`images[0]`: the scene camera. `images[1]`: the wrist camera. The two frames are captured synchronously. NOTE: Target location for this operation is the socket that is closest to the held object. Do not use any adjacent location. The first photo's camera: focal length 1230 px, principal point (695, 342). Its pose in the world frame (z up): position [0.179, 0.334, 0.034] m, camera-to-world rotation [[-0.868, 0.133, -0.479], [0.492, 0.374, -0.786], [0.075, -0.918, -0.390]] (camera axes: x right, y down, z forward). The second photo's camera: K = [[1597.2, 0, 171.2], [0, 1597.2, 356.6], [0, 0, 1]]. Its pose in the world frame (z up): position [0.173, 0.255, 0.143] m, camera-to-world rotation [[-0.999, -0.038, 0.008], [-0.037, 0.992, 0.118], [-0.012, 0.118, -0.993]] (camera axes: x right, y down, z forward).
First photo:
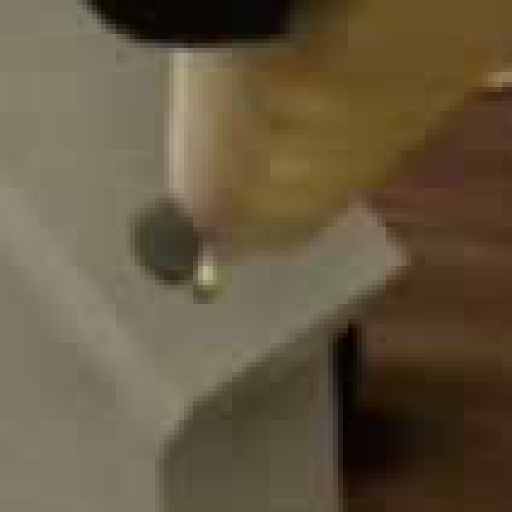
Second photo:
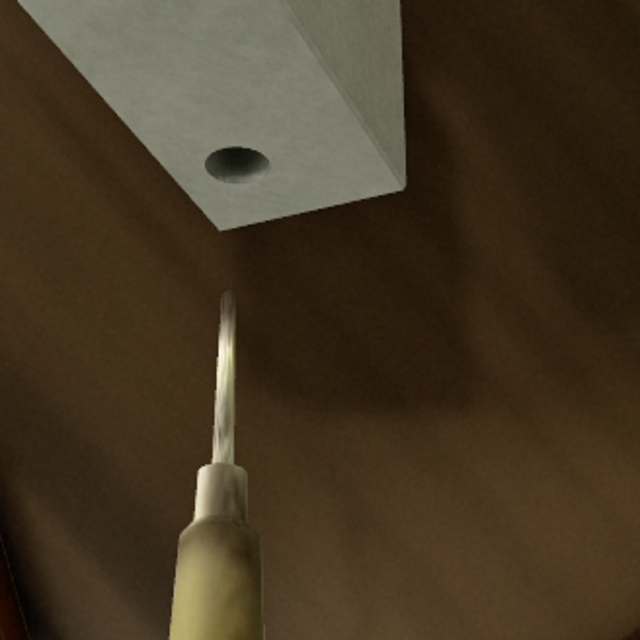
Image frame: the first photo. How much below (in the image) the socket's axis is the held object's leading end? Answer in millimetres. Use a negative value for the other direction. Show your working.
Leading end at (202, 294), socket at (179, 241)
Gap along the axis ≈ 8.8 mm
Pushed straight in, it lands at (188, 326)
Its miss has a component of 84.2 px toward the bottom of the picture
Scale that way ≈ 15.38 px/mm
Offset = 84.2 / 15.38 = 5.5 mm
=> 5.5
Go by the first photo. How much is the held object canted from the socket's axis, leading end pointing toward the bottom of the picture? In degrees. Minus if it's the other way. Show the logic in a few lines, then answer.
Leading end at (202, 294)
30 mm back along its center line: (287, 116)
If it were straight, that would be at (289, 101)
The difference has a component of 15.1 px toward the bottom of the picture
At about 26.6 px/mm, that's 15.1 / 26.6 = 0.6 mm
Its tail end leans asin(0.6 / 30) = 1° that way, so its leading end points toward the top of the picture
=> -1
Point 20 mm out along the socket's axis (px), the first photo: (213, 133)
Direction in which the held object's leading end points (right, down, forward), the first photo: [-0.45, 0.18, 0.88]
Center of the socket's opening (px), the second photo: (237, 165)
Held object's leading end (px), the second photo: (228, 289)
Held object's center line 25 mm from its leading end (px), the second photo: (220, 572)
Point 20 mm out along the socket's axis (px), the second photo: (232, 380)
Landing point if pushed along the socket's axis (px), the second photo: (231, 201)
